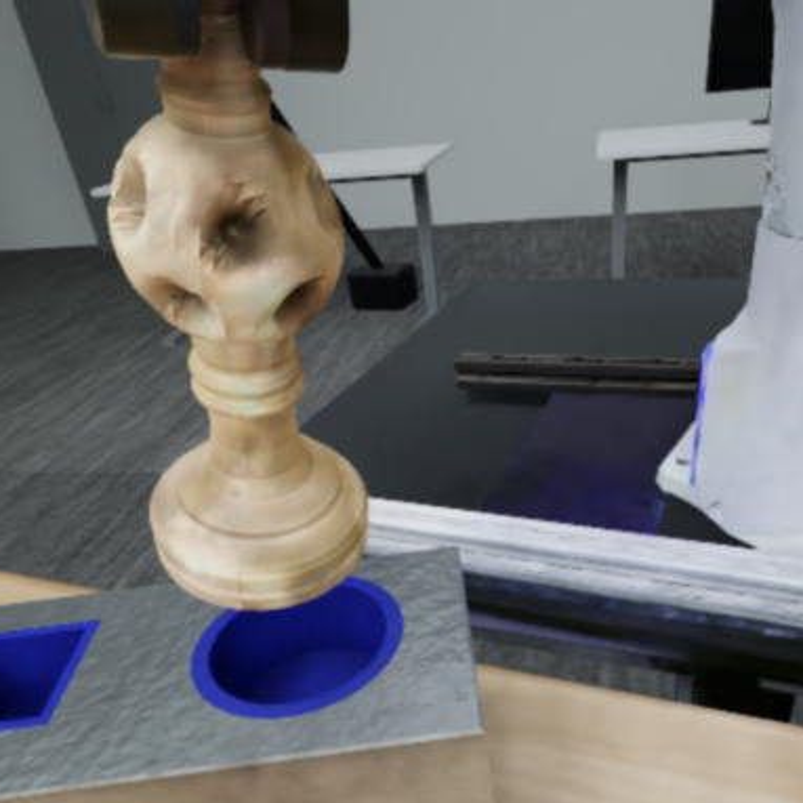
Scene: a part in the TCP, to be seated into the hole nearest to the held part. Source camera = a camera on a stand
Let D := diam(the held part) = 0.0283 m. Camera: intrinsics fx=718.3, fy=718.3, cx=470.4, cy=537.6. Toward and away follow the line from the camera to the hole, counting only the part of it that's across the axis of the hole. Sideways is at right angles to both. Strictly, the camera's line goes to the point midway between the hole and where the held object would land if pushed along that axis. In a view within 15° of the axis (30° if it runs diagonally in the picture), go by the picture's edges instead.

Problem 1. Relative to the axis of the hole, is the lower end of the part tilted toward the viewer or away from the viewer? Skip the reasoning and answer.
away
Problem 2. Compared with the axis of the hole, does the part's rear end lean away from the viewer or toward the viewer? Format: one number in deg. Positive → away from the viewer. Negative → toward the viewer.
-16
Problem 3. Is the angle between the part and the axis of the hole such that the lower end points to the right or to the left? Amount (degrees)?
left, 7 degrees
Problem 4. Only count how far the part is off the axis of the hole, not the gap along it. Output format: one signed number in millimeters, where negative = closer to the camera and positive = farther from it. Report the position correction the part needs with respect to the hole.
5.5
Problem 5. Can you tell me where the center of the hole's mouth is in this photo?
(298, 637)
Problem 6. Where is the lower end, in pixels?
(266, 534)
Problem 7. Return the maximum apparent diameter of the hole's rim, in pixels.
184 px
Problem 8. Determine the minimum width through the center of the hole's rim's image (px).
111 px
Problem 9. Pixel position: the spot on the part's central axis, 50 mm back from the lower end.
(228, 155)
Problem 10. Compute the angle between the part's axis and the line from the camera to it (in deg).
44 degrees
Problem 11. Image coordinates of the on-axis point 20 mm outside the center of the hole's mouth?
(268, 537)
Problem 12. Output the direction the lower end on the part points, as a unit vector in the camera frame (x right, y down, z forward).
[-0.14, 0.68, 0.72]
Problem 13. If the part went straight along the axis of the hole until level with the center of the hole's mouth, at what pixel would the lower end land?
(303, 658)
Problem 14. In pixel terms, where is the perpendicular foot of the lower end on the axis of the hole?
(262, 515)
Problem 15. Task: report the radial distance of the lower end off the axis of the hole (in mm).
5.5 mm
